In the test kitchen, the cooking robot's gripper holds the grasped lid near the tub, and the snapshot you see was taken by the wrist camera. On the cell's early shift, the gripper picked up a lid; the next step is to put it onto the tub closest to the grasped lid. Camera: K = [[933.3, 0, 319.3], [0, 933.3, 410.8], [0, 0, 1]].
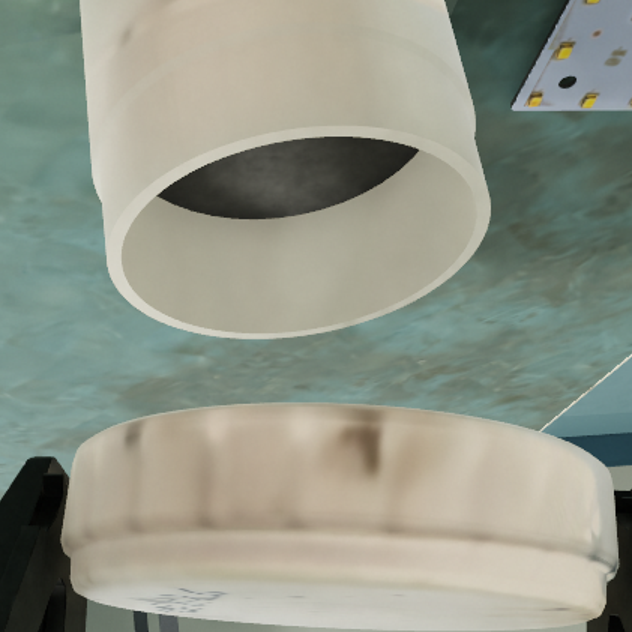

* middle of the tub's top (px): [301, 251]
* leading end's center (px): [340, 478]
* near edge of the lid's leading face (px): [322, 399]
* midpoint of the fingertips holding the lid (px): [339, 496]
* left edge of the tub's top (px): [112, 284]
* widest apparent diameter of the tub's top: 389 px
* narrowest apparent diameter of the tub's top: 206 px
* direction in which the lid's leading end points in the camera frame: [0.05, -0.96, 0.29]
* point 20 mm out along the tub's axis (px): [324, 382]
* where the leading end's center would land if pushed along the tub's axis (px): [298, 231]
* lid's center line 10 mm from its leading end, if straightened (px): [354, 559]
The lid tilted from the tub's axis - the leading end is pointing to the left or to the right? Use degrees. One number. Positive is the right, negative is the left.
+12
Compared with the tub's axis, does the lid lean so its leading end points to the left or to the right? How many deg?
12° right
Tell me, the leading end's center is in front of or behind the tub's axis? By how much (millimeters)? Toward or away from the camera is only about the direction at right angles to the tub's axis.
5.2 mm in front
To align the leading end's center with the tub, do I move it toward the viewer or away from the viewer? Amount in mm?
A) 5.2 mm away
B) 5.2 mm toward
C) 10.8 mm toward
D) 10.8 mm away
A
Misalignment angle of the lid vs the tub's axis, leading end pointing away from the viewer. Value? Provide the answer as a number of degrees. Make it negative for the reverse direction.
-4
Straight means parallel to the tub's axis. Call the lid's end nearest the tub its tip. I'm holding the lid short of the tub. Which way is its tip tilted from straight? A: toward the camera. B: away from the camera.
A
